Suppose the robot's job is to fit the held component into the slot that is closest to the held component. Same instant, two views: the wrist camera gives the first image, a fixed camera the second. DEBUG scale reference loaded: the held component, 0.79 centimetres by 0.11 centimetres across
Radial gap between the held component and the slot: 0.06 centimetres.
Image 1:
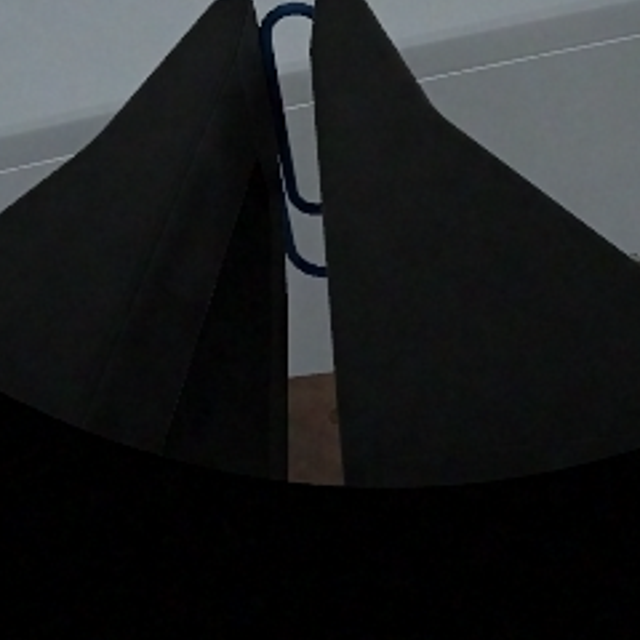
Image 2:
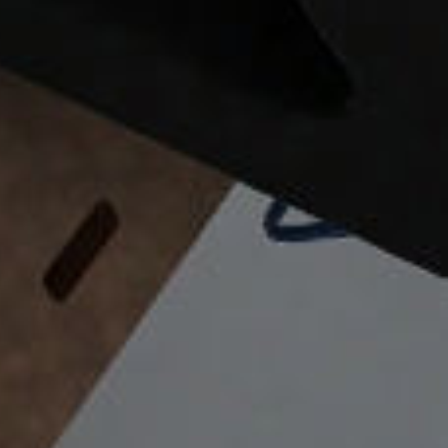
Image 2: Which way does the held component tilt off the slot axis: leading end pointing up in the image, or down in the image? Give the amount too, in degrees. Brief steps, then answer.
Leading end at [274, 205]
10 mm back along its center line: [395, 188]
If it were straight, that would be at [401, 176]
The difference has a component of 10.1 px down in the image
At about 17.13 px/mm, that's 10.1 / 17.13 = 0.6 mm
Its back end leans asin(0.6 / 10) = 3° that way, so its leading end points up in the image
Answer: 3 degrees up
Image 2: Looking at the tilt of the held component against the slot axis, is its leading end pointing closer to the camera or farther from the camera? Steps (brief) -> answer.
If it were straight, the held component would be seen about 50° from end-on
It's seen about 46° from end-on
Its back end leans 50 - 46 = 4° closer to the camera, so its leading end points farther from the camera
Answer: farther
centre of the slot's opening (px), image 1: [373, 411]
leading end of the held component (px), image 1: [329, 276]
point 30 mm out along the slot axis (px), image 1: [300, 157]
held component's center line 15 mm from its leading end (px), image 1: [307, 138]
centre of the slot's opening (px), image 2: [81, 250]
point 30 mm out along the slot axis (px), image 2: [441, 166]
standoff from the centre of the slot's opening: 16.6 mm
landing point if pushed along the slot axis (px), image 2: [88, 249]
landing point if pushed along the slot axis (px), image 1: [368, 409]
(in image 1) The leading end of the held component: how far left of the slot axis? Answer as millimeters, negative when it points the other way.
0.4
